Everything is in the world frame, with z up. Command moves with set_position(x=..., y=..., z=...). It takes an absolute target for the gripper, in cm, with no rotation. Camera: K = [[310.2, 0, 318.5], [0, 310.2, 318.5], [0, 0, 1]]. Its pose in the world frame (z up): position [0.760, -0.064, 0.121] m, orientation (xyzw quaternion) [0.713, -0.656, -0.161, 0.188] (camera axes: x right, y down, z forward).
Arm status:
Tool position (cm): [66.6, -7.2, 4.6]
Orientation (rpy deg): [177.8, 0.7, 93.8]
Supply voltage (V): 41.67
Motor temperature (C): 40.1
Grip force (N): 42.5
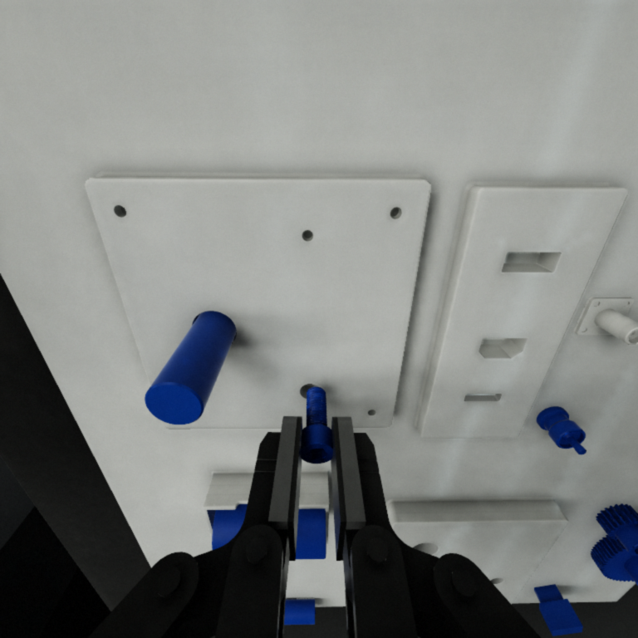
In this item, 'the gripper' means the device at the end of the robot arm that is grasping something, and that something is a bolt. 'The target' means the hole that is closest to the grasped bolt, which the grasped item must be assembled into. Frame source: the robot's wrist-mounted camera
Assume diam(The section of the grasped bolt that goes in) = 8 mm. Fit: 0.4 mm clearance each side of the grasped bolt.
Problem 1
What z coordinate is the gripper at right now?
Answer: 4.6 cm

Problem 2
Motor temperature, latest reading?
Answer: 40.1 C
